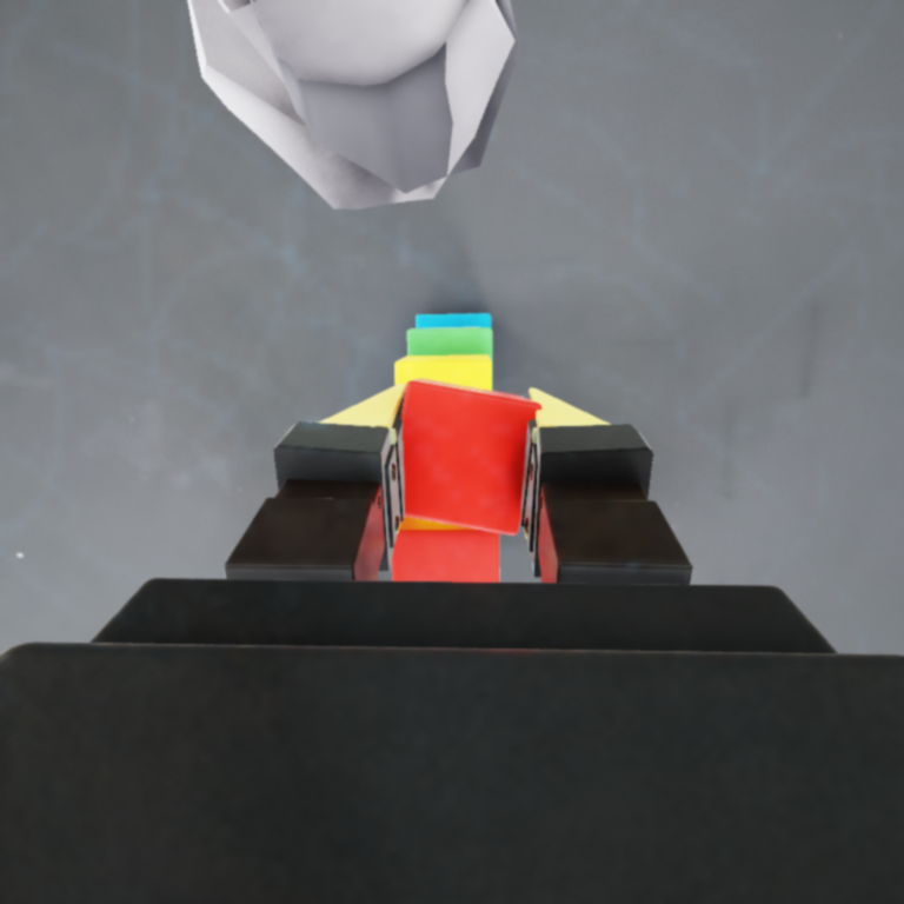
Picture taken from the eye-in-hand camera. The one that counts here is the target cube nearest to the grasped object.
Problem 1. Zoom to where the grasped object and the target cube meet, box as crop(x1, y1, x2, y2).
crop(330, 300, 610, 580)
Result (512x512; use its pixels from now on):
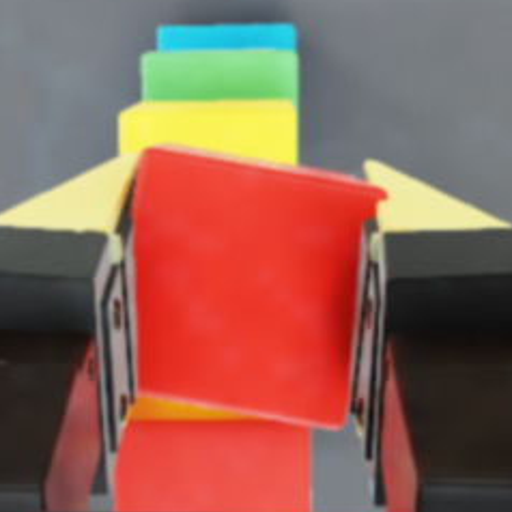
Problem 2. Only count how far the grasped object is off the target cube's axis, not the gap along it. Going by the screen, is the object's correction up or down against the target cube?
The correction is up on the screen.
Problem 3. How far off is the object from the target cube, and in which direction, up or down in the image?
5 mm down
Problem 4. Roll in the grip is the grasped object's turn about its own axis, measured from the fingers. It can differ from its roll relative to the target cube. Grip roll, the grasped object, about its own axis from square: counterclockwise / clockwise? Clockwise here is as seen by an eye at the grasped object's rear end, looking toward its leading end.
Clockwise
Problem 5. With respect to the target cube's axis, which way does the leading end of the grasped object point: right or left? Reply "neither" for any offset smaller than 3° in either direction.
neither
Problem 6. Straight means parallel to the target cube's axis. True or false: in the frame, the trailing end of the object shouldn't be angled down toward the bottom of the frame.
False
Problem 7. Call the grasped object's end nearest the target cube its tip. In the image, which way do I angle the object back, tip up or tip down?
Tip up
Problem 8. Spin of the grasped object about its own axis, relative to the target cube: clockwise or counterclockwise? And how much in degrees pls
11° clockwise
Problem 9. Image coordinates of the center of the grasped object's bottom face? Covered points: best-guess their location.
(244, 260)
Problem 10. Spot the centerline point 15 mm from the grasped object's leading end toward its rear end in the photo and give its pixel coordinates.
(244, 275)
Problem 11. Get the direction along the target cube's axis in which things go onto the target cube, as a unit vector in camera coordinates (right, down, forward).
[0.04, -0.21, 0.98]
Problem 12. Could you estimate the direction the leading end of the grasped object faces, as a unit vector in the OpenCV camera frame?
[0.02, -0.14, 0.99]
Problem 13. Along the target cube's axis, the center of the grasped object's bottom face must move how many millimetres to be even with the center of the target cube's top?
Unclear from nearly end-on: roughly 15 to 35 mm. A side view would settle it.
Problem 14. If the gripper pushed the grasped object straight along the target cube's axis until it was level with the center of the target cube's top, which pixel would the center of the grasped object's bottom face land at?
(247, 227)
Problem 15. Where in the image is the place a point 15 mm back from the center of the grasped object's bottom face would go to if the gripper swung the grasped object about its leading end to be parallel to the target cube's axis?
(242, 283)
